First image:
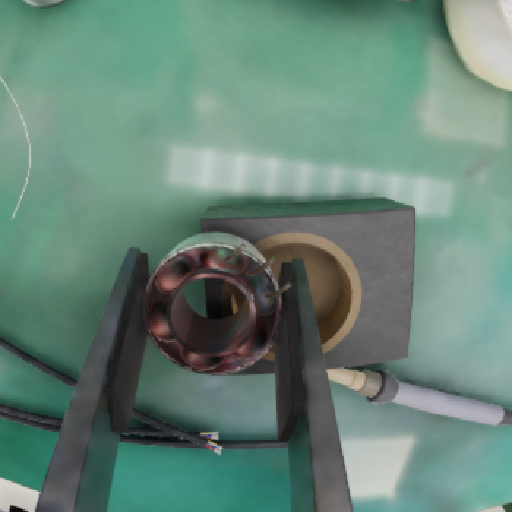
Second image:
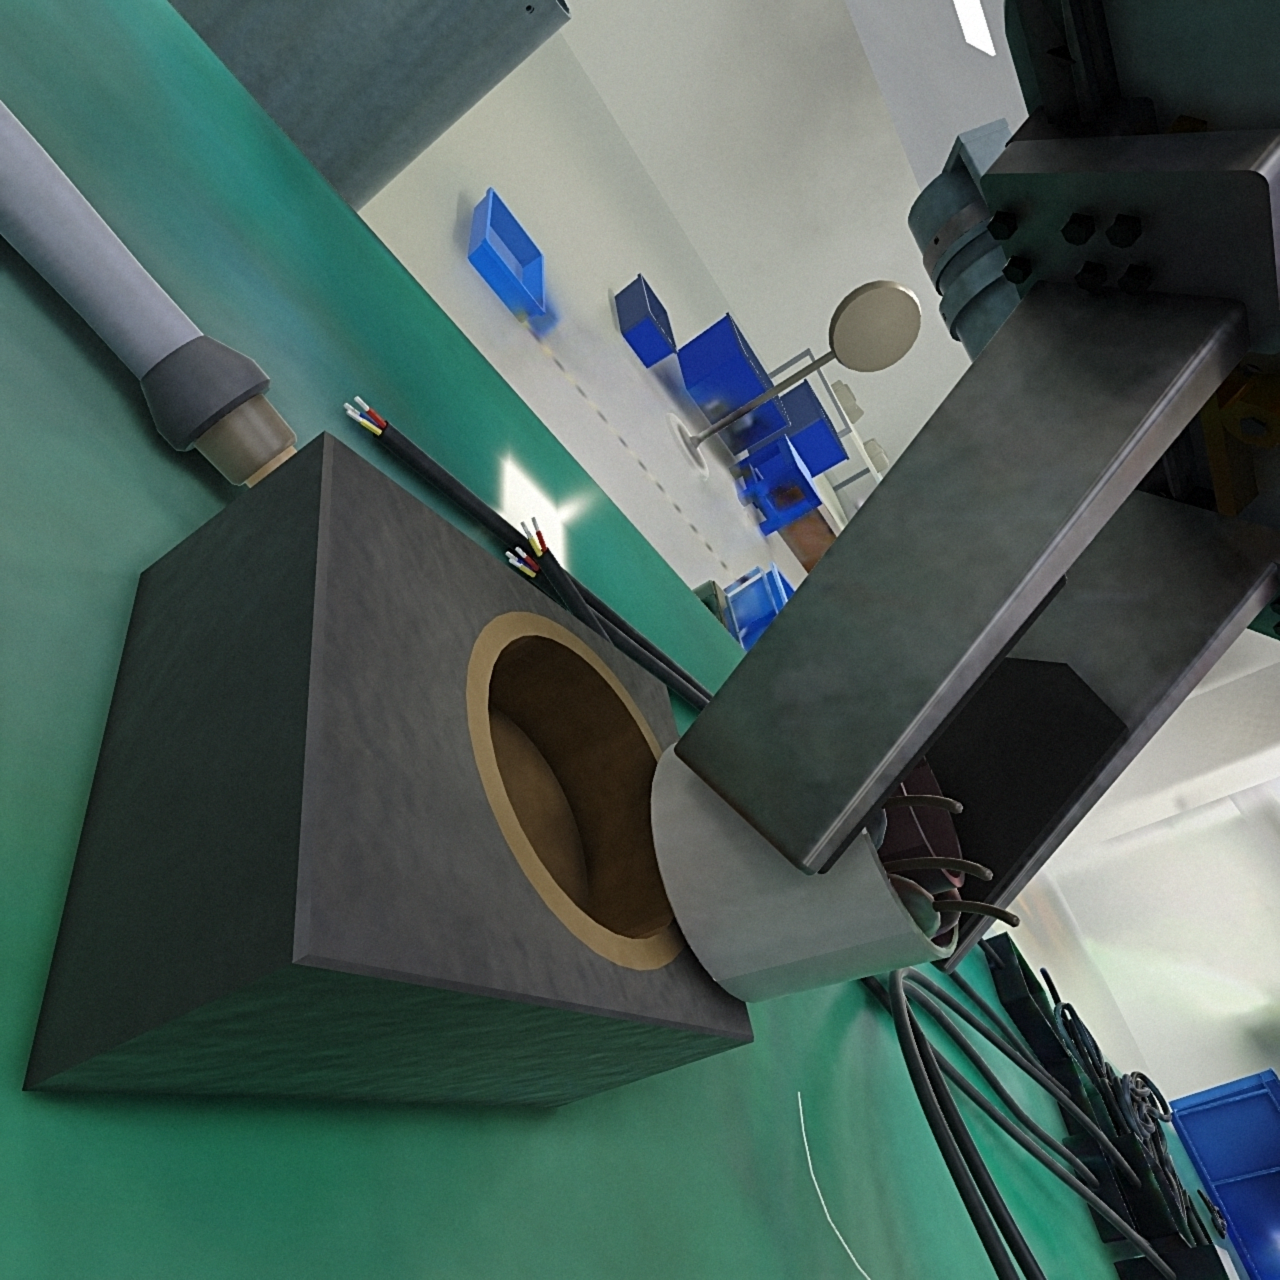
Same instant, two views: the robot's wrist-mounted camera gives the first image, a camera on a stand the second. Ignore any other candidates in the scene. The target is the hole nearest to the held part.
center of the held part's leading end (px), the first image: [215, 288]
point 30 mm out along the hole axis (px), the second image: [765, 693]

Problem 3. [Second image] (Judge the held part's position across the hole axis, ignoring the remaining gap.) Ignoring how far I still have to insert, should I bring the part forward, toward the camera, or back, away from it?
I should bring it forward.
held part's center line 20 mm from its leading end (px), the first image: [213, 301]
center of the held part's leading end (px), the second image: [722, 865]
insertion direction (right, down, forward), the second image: [-0.82, 0.45, 0.34]

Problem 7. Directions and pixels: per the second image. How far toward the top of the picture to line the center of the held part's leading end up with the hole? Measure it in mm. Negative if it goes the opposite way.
21
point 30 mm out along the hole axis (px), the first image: [303, 331]

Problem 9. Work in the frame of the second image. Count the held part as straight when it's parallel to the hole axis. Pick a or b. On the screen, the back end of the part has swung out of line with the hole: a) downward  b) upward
a

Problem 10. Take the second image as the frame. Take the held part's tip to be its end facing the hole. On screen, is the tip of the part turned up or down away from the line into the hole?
up
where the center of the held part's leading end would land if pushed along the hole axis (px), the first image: [216, 285]
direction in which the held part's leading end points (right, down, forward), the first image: [-0.04, 0.08, 1.00]

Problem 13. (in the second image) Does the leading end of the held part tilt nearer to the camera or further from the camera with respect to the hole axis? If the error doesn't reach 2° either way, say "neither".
further

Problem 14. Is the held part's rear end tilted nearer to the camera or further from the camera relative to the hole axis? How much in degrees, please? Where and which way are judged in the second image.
4° nearer
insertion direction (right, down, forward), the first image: [-0.02, -0.02, 1.00]
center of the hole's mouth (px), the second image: [595, 777]
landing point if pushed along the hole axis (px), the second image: [703, 872]
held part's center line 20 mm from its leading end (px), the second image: [827, 830]
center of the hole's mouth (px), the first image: [292, 301]

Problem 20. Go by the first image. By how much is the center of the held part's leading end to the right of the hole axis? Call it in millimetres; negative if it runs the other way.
-30

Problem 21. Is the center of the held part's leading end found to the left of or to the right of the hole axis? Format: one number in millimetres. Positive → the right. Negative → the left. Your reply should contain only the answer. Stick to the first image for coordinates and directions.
-30
